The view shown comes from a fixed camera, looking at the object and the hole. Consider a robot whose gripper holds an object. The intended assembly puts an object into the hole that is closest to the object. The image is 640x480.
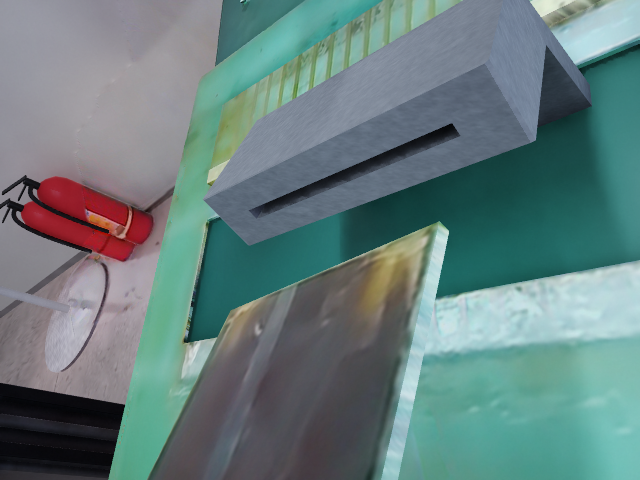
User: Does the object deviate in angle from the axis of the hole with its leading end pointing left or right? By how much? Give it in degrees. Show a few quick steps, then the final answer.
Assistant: Leading end at (320, 277)
30 mm back along its center line: (275, 393)
If it were straight, that would be at (271, 392)
The difference has a component of 3.6 px right
At about 5.11 px/mm, that's 3.6 / 5.11 = 0.7 mm
Its tail end leans asin(0.7 / 30) = 1° that way, so its leading end points left
Answer: left, 1 degree
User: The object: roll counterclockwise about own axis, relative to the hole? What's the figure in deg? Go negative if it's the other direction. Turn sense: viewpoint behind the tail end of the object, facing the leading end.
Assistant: +6
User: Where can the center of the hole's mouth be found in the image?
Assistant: (338, 178)
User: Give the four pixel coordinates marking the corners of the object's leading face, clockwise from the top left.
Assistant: (231, 309), (439, 221), (449, 231), (239, 315)
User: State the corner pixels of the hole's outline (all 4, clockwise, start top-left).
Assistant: (248, 210), (452, 123), (460, 135), (256, 219)
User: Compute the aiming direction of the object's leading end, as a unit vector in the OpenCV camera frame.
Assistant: [0.30, -0.72, 0.63]
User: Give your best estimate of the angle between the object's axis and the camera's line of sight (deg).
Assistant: 55 degrees
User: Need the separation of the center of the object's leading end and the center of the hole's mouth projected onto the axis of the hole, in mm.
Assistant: 32.7 mm
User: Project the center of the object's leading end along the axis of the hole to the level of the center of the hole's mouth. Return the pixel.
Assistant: (358, 186)
